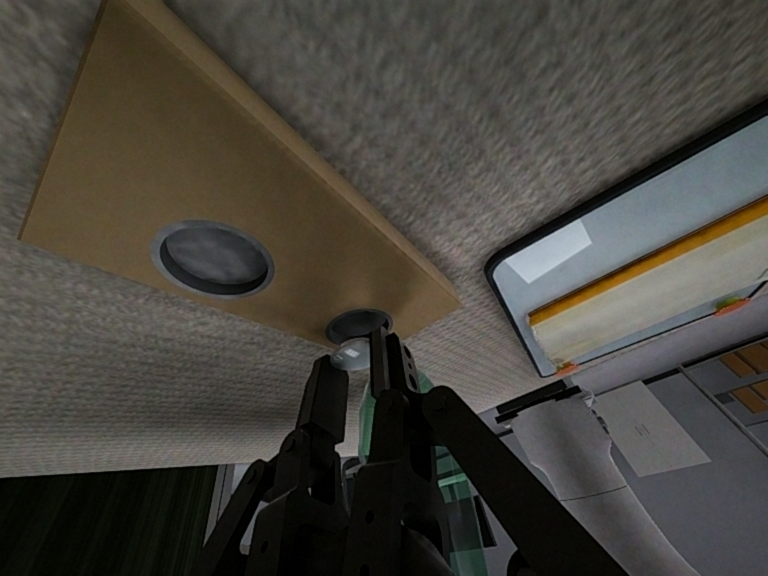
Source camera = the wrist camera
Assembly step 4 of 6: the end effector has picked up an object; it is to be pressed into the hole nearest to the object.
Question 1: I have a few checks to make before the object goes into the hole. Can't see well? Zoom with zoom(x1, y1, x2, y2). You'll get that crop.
zoom(300, 300, 430, 430)
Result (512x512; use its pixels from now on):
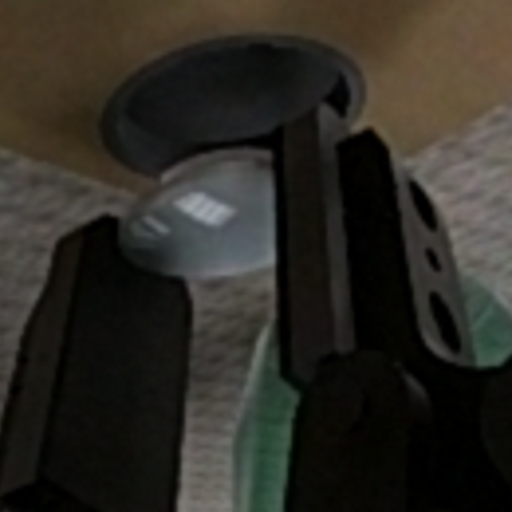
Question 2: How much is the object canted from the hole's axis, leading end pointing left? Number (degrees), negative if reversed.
+1
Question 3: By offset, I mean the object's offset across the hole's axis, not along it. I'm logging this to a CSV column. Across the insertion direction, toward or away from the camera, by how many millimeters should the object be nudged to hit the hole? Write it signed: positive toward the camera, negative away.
-2.2
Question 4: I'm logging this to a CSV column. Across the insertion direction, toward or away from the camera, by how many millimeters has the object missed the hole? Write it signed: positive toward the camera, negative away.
2.2
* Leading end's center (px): [224, 184]
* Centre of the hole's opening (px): [236, 116]
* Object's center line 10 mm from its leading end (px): [235, 252]
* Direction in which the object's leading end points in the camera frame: [-0.22, -0.75, 0.63]
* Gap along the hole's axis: 11.8 mm
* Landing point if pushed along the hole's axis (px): [213, 112]
